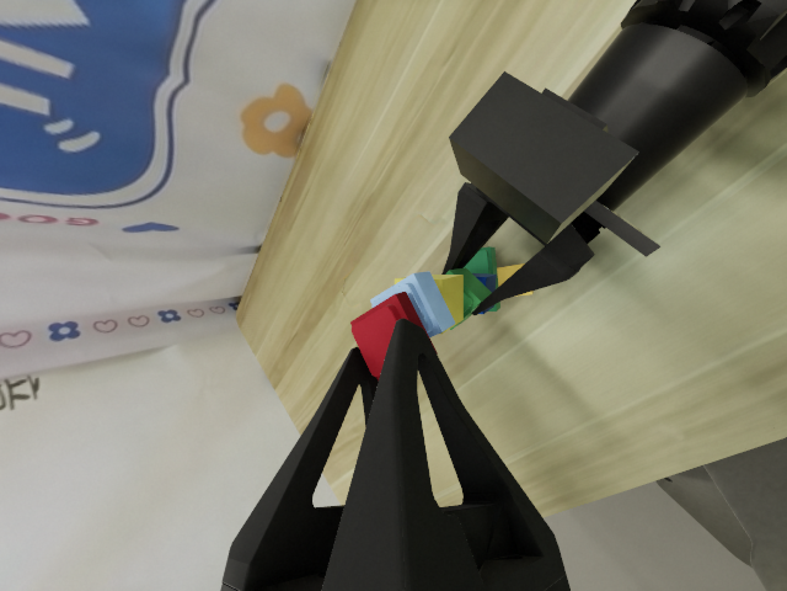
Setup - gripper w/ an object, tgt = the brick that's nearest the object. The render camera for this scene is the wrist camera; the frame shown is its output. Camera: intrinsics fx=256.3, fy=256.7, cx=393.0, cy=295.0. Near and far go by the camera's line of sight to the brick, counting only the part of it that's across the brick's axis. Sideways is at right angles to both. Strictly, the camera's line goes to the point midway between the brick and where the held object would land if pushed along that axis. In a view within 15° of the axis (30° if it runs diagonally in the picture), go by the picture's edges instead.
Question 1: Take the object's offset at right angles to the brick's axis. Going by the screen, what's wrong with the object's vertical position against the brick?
It's low
